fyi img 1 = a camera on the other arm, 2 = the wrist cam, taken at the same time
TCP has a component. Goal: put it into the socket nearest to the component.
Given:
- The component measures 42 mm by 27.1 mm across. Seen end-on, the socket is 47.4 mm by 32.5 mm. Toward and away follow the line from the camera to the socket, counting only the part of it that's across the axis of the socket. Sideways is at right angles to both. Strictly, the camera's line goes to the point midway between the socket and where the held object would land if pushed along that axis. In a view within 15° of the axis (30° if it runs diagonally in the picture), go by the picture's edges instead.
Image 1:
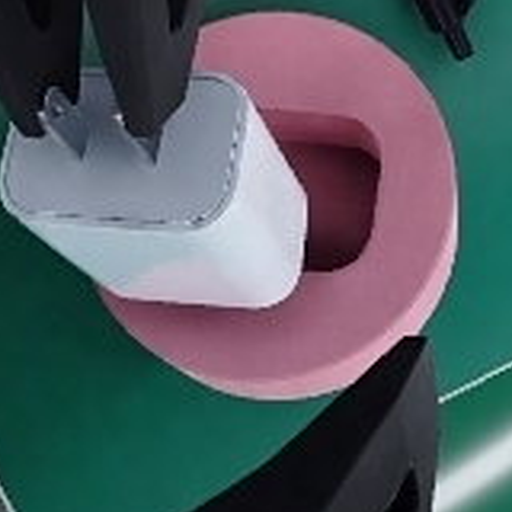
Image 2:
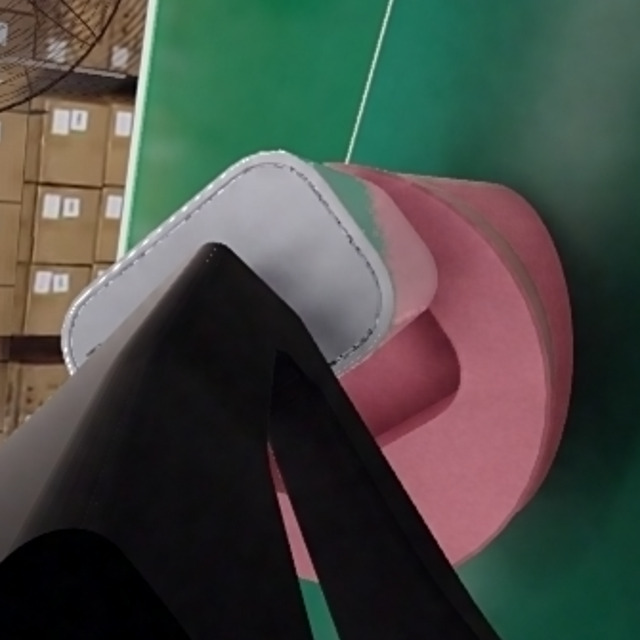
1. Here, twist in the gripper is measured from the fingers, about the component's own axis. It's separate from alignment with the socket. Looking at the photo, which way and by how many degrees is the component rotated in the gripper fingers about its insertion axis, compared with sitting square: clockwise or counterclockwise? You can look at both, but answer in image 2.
counterclockwise, 3°

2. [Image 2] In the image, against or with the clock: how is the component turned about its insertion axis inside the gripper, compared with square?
against the clock

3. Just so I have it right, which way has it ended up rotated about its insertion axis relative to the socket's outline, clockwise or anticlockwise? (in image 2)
Anticlockwise

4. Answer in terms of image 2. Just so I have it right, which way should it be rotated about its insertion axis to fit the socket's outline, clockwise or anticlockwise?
Clockwise

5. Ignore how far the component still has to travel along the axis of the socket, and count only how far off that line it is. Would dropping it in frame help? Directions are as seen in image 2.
Yes

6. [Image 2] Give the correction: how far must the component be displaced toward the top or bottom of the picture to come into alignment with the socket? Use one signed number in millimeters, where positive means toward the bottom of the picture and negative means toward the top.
+13.8 mm

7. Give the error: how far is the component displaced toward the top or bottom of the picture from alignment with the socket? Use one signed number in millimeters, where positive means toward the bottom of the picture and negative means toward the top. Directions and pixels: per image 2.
-13.8 mm

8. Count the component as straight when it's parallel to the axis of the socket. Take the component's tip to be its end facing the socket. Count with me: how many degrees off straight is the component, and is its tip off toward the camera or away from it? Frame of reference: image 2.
4 degrees, away from the camera.

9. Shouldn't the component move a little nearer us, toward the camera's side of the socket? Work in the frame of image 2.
No

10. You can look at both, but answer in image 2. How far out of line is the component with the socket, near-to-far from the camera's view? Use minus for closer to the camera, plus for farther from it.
-7.0 mm
